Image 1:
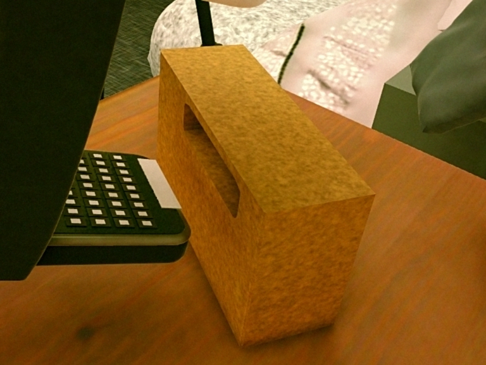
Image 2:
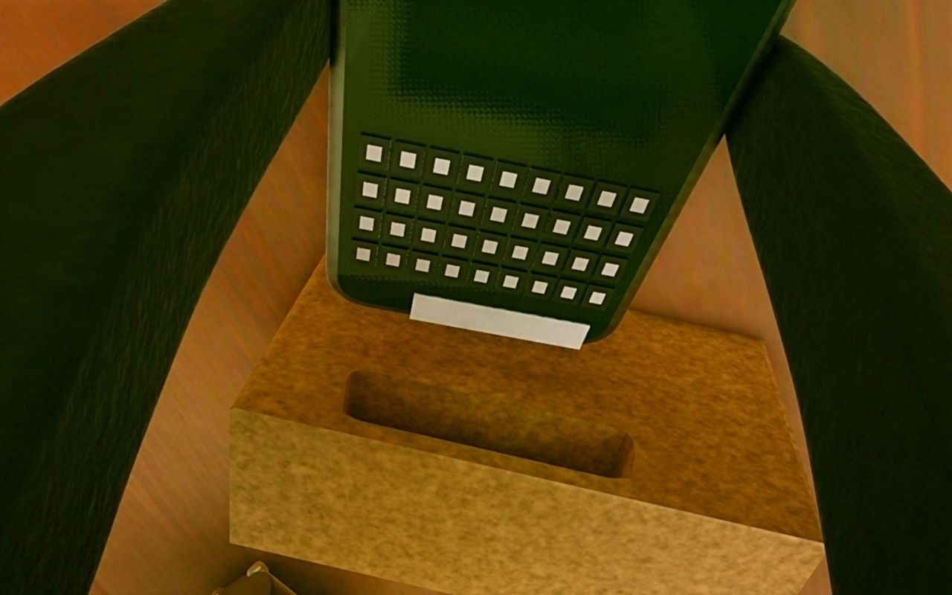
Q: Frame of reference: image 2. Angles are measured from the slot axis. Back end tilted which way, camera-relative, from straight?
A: Toward the camera.
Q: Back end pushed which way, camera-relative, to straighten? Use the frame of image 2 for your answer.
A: Away from the camera.
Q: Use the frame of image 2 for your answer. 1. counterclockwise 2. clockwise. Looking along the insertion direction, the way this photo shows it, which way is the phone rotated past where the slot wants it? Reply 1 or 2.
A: 1
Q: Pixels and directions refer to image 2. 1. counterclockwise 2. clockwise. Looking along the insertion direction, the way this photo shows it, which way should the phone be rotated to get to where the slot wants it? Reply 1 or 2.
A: 2
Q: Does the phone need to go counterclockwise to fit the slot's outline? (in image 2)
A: No
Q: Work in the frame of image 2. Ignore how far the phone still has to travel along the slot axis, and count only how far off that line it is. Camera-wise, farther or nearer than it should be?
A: Farther
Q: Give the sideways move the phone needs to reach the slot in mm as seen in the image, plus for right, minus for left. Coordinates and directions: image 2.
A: +8.2 mm
